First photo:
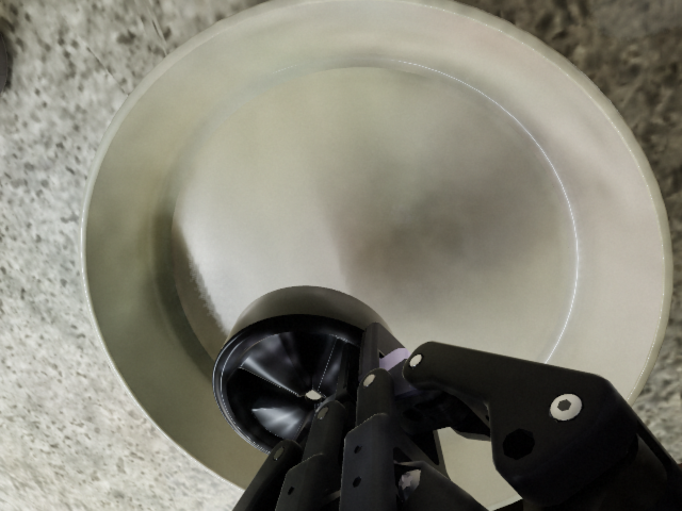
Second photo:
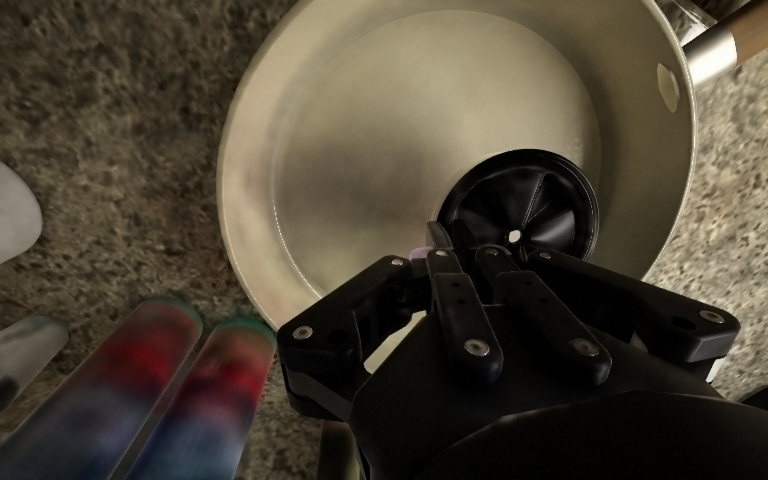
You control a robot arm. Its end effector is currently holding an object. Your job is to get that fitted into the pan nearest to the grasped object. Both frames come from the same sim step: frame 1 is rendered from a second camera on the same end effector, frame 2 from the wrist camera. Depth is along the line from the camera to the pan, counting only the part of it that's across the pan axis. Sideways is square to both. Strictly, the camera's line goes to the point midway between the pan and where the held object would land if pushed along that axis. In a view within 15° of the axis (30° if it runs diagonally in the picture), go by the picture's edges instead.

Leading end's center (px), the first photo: (314, 358)
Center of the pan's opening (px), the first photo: (345, 326)
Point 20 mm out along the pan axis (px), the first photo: (339, 349)
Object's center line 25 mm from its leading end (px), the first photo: (307, 393)
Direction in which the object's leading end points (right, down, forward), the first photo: [0.07, -0.39, 0.92]
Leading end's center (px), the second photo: (499, 225)
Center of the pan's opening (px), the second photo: (459, 229)
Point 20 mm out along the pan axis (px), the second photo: (468, 244)
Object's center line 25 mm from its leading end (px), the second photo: (516, 240)
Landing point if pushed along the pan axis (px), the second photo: (497, 223)
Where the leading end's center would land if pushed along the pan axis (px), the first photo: (316, 354)
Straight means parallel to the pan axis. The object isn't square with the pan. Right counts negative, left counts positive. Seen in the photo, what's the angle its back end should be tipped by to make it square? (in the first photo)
5°
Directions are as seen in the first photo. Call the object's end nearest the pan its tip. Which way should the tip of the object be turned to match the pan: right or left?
Right
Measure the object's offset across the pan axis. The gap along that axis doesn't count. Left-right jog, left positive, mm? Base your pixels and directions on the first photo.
-10.2 mm
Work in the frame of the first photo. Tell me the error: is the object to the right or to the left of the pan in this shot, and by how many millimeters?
To the left, 10.2 millimeters
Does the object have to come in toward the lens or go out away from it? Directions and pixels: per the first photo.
in
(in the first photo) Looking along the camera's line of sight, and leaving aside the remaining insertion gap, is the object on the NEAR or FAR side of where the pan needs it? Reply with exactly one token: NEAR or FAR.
FAR
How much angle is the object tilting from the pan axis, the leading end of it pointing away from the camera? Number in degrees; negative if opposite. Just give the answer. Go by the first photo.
-1
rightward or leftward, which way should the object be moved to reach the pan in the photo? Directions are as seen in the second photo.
leftward
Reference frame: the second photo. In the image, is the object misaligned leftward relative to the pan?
No
